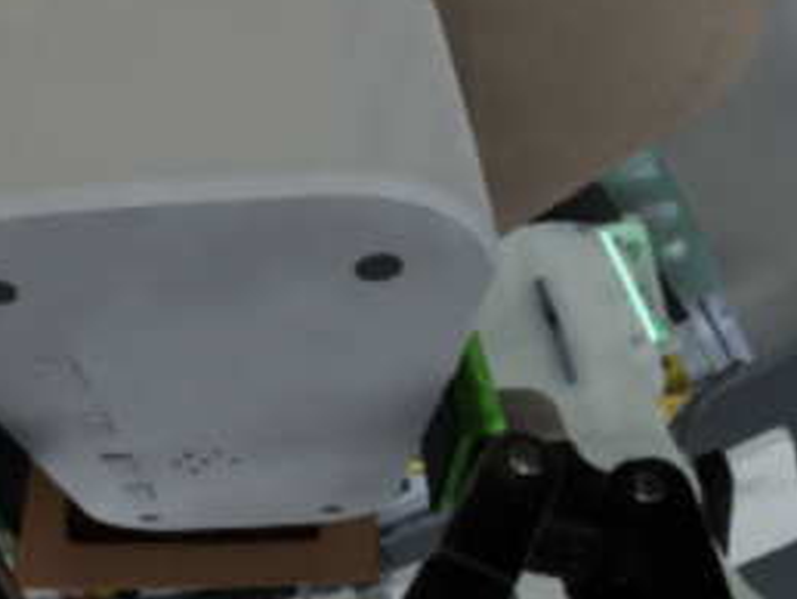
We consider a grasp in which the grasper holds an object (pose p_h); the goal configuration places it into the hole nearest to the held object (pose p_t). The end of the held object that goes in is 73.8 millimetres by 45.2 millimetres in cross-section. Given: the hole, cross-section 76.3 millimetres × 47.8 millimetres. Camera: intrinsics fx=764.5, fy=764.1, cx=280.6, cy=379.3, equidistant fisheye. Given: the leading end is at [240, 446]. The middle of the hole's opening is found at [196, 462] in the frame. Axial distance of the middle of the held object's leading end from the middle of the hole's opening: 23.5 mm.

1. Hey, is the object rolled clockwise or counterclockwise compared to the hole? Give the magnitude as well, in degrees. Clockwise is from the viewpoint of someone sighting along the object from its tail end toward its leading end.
0°
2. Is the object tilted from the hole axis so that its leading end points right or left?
right
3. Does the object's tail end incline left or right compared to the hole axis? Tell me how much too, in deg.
left, 18°
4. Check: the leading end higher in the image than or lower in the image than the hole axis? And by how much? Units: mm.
higher, 1.5 mm
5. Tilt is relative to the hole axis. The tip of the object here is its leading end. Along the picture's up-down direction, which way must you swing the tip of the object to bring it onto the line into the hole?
Upward
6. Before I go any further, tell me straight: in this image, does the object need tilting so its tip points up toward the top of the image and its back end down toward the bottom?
Yes
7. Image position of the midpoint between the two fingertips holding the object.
[218, 289]
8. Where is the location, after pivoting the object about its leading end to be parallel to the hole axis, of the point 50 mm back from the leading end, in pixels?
[302, 410]
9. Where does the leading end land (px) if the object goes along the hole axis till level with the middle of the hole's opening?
[220, 458]
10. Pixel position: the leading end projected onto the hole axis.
[213, 450]
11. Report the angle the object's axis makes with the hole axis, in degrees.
21°
